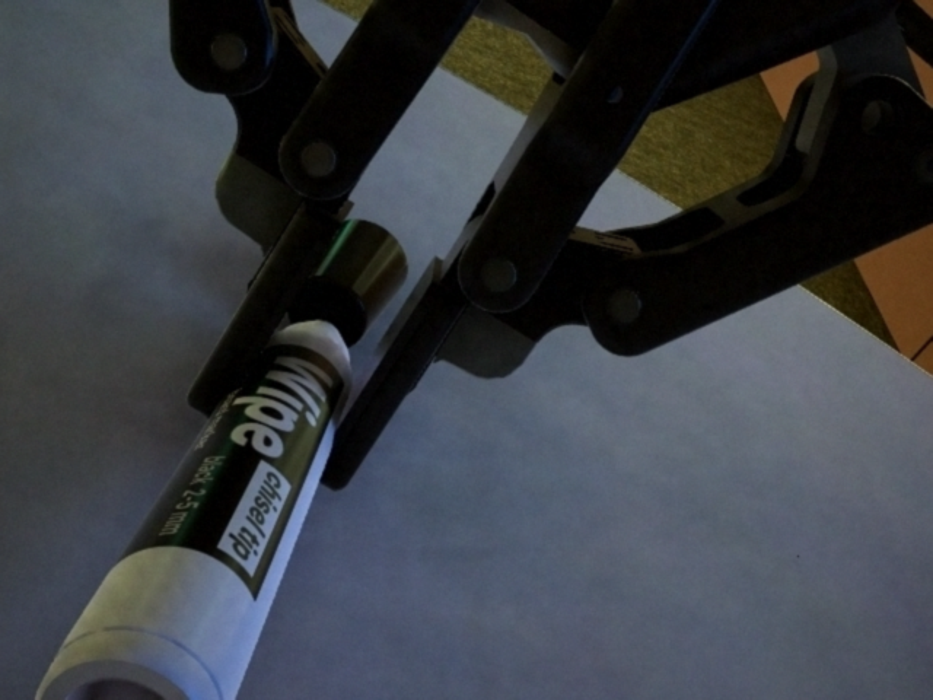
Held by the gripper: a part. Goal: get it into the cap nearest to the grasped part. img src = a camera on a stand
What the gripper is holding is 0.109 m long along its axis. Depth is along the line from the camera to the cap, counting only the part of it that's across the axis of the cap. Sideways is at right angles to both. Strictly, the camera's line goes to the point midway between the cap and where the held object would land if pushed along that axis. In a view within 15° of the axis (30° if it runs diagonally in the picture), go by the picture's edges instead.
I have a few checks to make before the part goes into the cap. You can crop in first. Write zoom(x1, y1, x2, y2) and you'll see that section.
zoom(220, 240, 570, 590)
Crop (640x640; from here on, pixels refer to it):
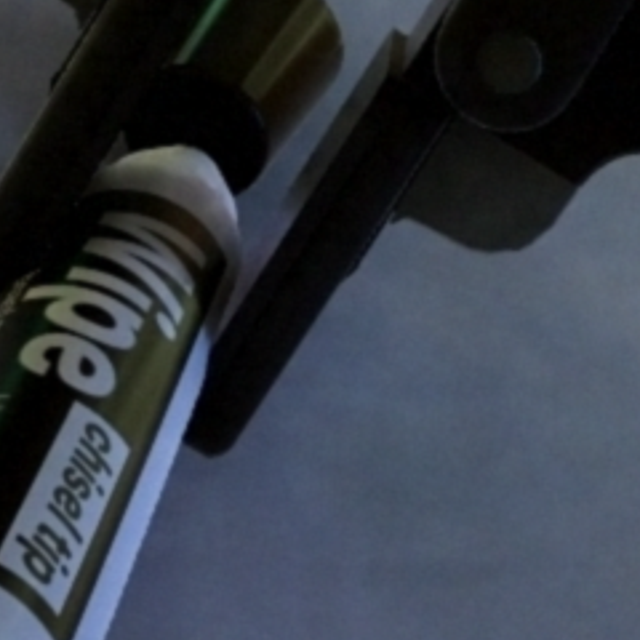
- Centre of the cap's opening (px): [193, 136]
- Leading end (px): [182, 182]
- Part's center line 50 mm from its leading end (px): [69, 402]
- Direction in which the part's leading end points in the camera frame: [0.06, -0.36, 0.93]
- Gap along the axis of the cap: 8 mm
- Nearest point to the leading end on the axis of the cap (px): [168, 172]
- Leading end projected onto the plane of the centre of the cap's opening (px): [207, 145]

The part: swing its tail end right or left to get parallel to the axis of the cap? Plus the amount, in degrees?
Left, 2.6°

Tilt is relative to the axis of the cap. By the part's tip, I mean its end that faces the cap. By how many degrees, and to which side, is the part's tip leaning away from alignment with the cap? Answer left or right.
2.6 degrees, left

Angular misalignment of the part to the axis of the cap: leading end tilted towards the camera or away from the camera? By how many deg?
Away, 15.1°
